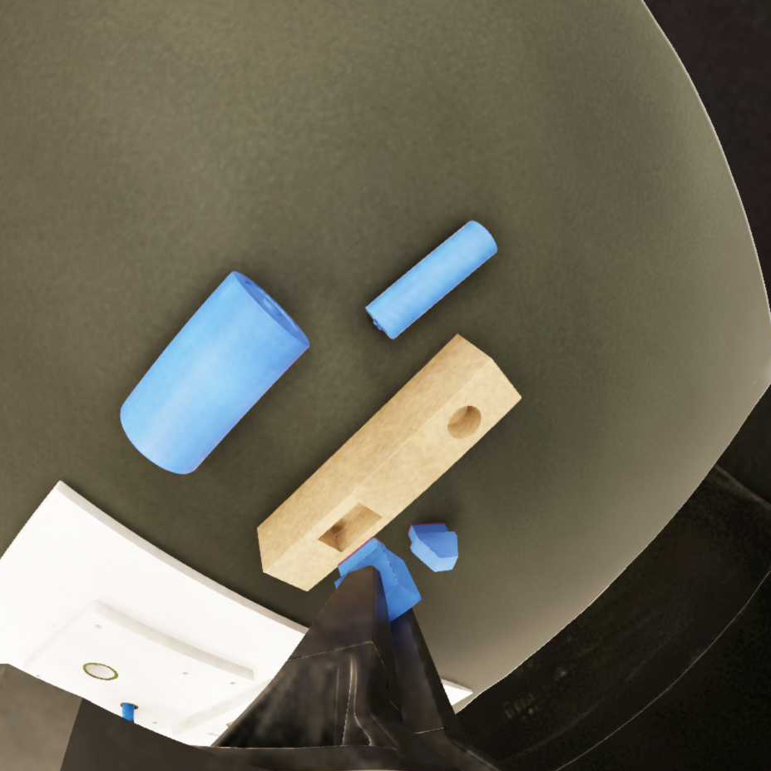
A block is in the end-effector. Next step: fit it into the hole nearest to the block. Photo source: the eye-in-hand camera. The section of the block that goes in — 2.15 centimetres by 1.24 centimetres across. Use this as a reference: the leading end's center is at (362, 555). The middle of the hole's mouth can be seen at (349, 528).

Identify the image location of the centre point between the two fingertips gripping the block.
(371, 581)
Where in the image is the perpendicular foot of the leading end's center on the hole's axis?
(361, 559)
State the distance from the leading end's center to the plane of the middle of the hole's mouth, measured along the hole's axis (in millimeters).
16.8
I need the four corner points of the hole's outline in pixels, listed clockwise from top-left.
(316, 539), (358, 501), (382, 517), (341, 552)
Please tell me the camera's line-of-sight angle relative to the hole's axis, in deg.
46.0
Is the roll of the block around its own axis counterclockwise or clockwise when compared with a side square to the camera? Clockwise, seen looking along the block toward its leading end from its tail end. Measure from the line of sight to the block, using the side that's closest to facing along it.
counterclockwise
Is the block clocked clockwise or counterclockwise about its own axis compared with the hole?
clockwise
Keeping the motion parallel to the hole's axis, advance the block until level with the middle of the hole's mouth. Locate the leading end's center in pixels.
(350, 524)
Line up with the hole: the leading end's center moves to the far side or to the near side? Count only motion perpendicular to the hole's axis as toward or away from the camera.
far side
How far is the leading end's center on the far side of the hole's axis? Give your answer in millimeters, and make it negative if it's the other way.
-2.0
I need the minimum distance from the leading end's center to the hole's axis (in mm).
2.2
